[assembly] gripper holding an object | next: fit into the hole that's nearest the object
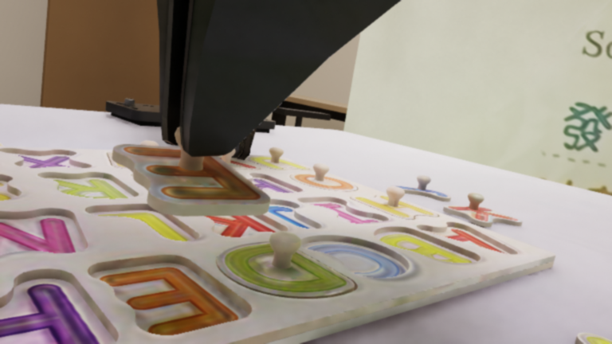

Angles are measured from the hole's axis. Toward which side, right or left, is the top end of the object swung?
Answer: right

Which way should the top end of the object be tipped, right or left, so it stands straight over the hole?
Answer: It should be tipped left.

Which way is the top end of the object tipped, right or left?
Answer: It's tipped right.

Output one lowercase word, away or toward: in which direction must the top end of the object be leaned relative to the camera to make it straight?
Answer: away

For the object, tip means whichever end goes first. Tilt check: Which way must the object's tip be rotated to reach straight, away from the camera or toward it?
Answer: The tip must be rotated 5° toward the camera.

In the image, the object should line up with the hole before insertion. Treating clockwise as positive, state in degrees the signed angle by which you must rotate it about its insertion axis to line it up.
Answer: -8°

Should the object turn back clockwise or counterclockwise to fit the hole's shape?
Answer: counterclockwise

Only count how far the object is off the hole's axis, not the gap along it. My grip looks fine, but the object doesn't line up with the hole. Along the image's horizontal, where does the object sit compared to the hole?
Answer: To the right of it.

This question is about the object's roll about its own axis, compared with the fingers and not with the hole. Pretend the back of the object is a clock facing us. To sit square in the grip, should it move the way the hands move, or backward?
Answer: It should move backward, 2°.

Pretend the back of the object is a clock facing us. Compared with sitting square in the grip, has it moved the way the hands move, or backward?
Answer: It has moved the way the hands move, 2°.

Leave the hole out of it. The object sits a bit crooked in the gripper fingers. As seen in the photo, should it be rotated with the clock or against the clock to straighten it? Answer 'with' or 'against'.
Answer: against

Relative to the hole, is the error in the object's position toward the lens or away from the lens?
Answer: Toward the lens

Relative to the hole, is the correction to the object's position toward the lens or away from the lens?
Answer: Away from the lens
